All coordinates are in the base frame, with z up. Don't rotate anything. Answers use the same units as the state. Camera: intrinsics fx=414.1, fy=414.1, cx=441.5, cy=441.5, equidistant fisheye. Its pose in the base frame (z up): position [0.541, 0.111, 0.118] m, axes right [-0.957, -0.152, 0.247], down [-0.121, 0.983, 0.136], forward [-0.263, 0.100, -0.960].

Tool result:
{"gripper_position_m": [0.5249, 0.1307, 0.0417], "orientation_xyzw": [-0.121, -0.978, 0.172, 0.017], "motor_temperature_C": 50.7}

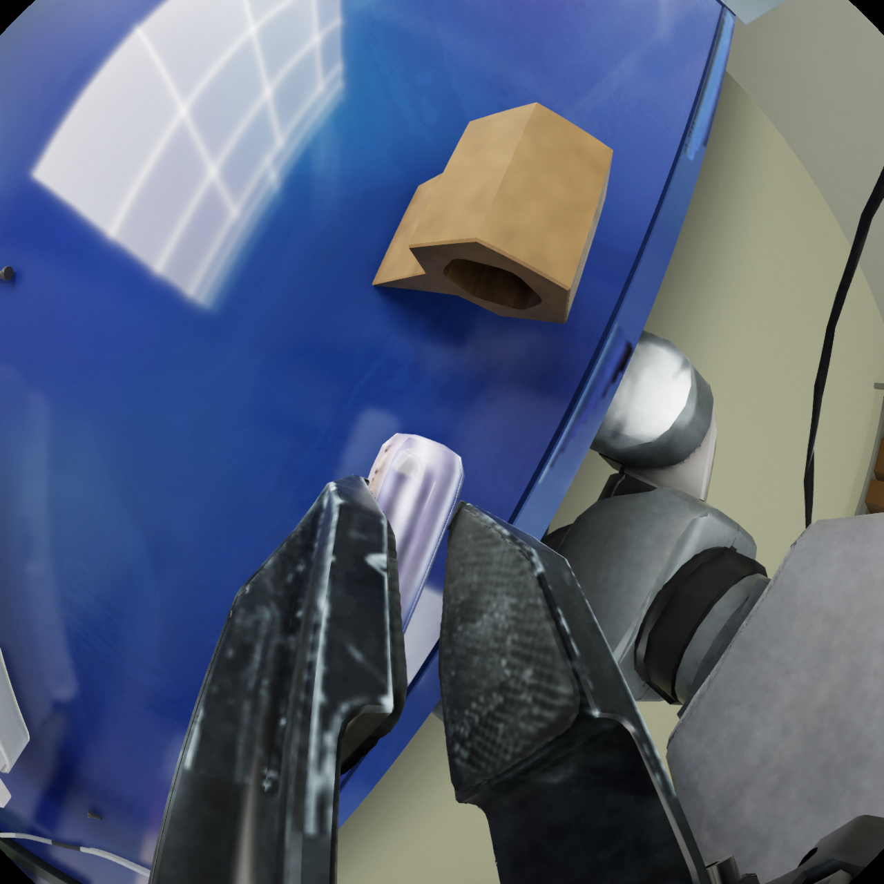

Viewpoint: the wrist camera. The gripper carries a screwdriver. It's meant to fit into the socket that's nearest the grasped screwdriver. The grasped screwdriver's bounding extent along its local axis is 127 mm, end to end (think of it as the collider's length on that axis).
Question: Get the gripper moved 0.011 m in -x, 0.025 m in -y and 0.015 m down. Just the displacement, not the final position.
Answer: [-0.0110, -0.0250, -0.0150]
